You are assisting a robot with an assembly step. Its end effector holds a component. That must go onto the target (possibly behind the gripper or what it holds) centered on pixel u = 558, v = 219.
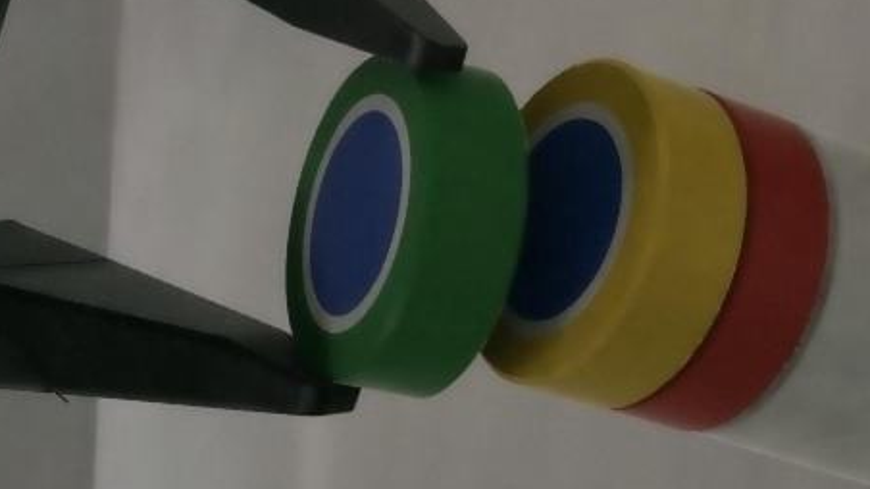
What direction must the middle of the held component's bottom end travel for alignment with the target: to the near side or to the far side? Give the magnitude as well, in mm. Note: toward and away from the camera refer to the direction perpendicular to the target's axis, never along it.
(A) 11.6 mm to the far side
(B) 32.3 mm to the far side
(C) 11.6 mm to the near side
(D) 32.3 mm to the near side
C
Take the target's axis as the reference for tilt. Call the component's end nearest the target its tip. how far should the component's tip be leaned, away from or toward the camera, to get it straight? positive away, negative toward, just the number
+7°
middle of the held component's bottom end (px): x=452, y=234
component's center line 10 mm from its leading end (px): x=377, y=218
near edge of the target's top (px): x=649, y=247
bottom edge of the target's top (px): x=505, y=382
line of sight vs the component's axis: 65°
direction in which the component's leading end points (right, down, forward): [0.87, 0.18, 0.46]
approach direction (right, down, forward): [0.79, 0.25, 0.57]
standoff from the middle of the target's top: 6.2 mm
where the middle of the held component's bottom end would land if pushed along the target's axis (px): x=494, y=247
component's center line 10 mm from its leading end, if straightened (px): x=384, y=212
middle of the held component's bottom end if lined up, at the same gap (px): x=515, y=205
